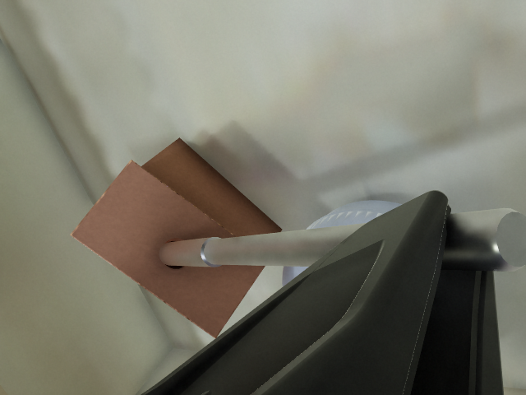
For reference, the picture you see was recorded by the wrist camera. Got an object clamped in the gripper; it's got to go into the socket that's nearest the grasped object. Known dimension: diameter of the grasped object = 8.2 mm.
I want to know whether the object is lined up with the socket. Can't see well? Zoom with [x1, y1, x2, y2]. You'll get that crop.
[130, 210, 230, 310]
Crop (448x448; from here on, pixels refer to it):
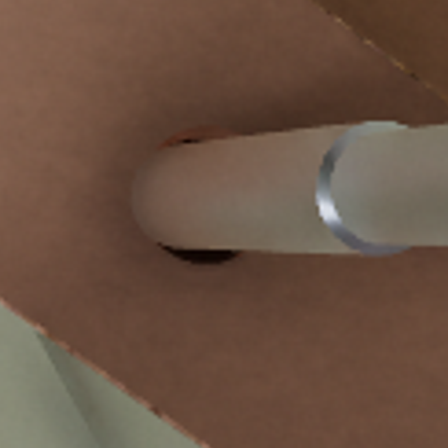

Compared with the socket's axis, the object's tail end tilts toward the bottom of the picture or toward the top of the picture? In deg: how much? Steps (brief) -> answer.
Leading end at (181, 196)
50 mm back along its center line: (384, 187)
If it were straight, that would be at (226, 145)
The difference has a component of 38.3 px toward the bottom of the picture
At about 16.57 px/mm, that's 38.3 / 16.57 = 2.3 mm
Its tail end leans asin(2.3 / 50) = 3° that way, so its leading end points toward the top of the picture
So: Down, 3 degrees

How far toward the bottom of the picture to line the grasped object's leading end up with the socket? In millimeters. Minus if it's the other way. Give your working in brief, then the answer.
Leading end at (181, 196), socket at (207, 194)
Gap along the axis ≈ 1.1 mm
Pushed straight in, it lands at (180, 197)
Its miss has a component of 2.9 px toward the bottom of the picture
Scale that way ≈ 12.49 px/mm
Offset = 2.9 / 12.49 = 0.2 mm
So: -0.2

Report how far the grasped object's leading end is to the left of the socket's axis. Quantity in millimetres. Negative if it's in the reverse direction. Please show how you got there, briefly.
Leading end at (181, 196), socket at (207, 194)
Gap along the axis ≈ 1.1 mm
Pushed straight in, it lands at (180, 197)
Its miss has a component of 26.9 px to the left
Scale that way ≈ 12.59 px/mm
Offset = 26.9 / 12.59 = 2.1 mm
So: 2.1

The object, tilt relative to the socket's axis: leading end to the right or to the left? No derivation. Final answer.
Left

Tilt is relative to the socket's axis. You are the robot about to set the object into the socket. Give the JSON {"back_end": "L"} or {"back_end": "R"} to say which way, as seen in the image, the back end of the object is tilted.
{"back_end": "R"}
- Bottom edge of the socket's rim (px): (206, 264)
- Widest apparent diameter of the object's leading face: 104 px
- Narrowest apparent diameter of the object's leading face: 100 px
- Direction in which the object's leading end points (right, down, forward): [-0.40, 0.10, 0.91]
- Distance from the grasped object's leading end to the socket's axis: 2.2 mm
